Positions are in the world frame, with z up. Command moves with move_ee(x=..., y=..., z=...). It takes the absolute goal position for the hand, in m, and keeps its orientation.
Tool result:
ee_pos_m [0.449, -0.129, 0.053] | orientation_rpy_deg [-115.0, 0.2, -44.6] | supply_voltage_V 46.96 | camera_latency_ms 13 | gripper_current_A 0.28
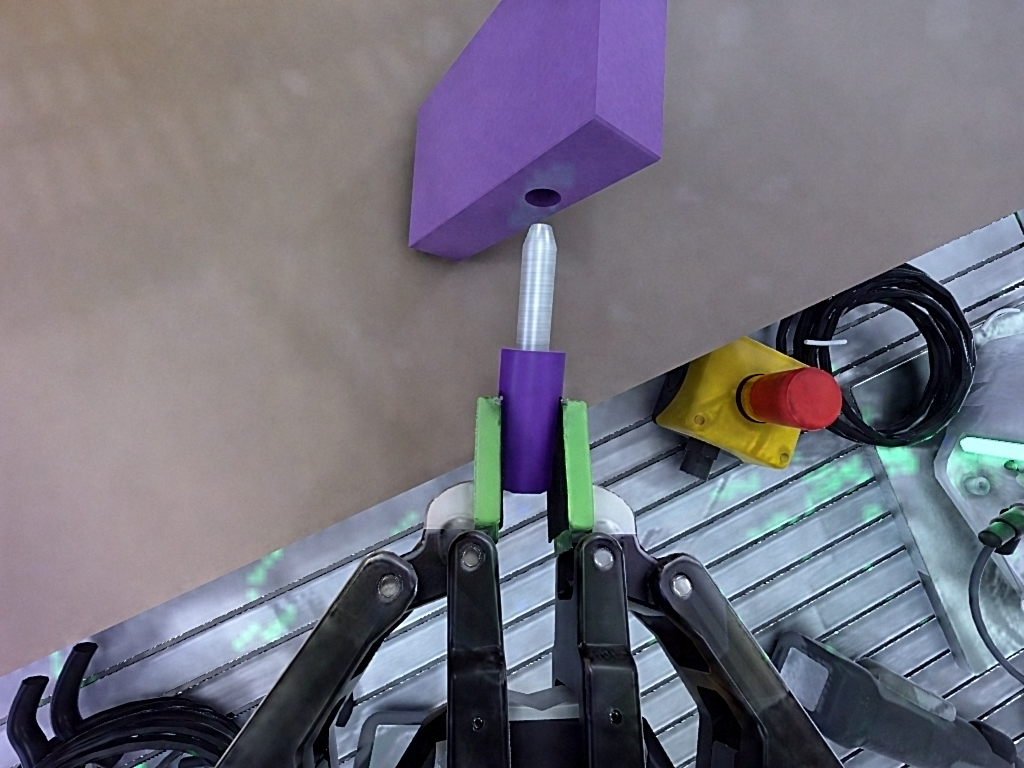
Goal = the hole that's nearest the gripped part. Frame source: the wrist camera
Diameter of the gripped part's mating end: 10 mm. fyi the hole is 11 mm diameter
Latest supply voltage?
46.96 V
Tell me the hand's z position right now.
0.053 m
